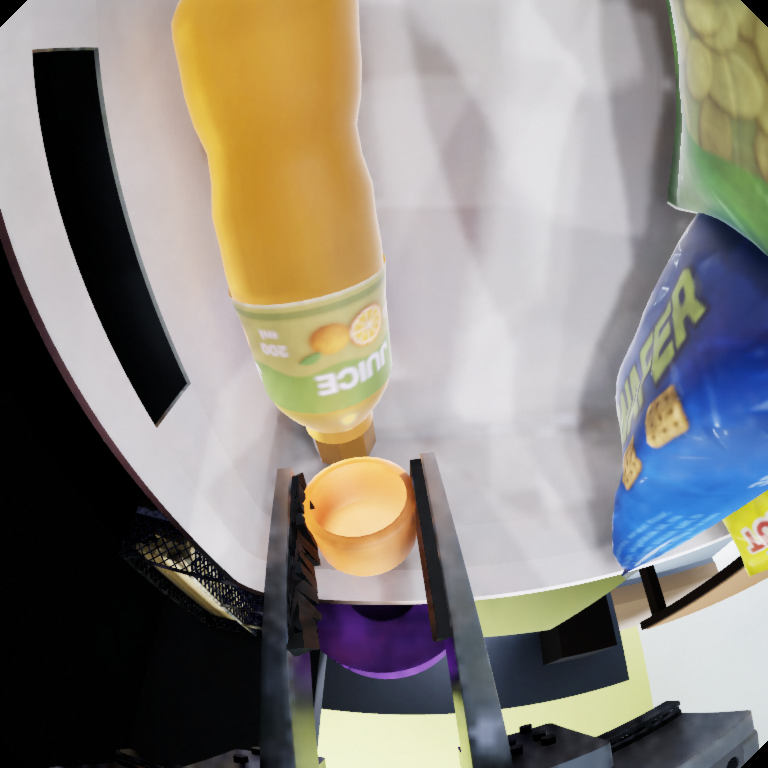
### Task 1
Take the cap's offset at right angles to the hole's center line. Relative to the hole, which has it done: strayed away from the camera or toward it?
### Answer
toward
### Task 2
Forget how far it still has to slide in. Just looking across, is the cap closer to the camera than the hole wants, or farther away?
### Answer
closer
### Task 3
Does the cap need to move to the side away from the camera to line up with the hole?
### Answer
Yes
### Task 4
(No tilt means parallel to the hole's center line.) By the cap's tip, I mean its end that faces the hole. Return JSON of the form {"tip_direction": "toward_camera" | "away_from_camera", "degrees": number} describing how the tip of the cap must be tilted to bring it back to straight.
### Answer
{"tip_direction": "away_from_camera", "degrees": 7}
